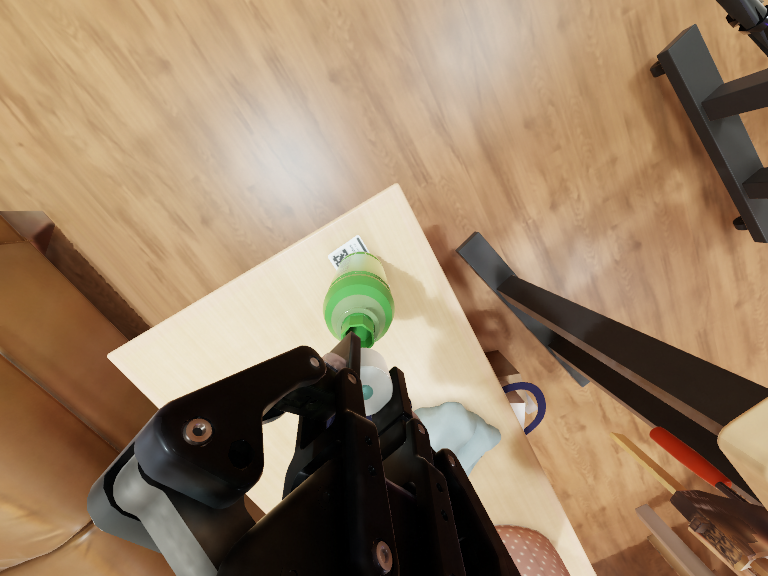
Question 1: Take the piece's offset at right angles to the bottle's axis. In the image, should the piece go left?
Yes
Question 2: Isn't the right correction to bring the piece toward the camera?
Yes
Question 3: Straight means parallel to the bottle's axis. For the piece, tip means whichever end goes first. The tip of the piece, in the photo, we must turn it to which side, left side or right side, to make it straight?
right
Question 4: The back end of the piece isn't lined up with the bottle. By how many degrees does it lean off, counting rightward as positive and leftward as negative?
+5°
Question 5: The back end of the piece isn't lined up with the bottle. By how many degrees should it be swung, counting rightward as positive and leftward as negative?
-5°
